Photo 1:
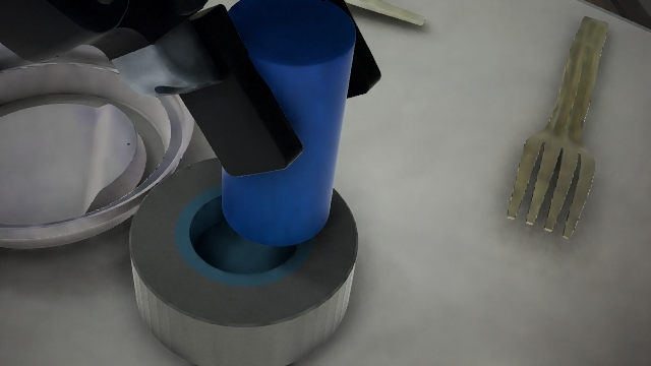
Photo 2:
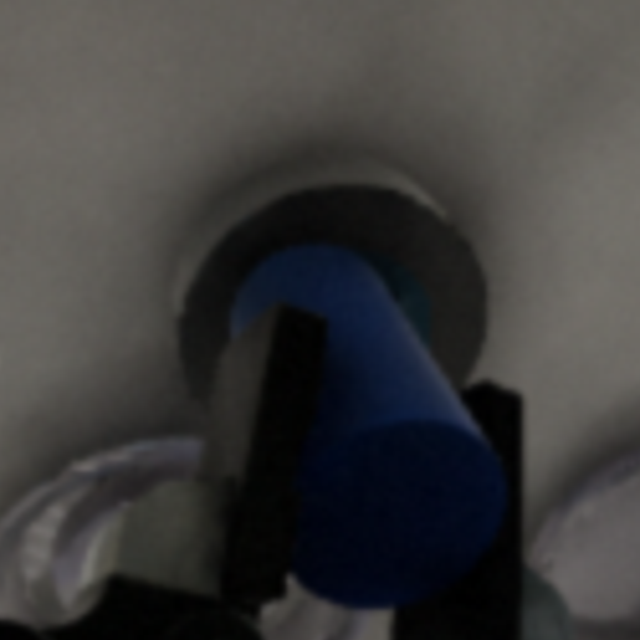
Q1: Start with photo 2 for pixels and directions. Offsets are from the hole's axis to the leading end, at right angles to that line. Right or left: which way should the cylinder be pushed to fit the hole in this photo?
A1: It should be pushed to the right.
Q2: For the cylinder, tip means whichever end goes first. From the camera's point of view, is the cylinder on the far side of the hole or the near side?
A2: The near side
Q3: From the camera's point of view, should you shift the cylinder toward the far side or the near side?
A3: The far side
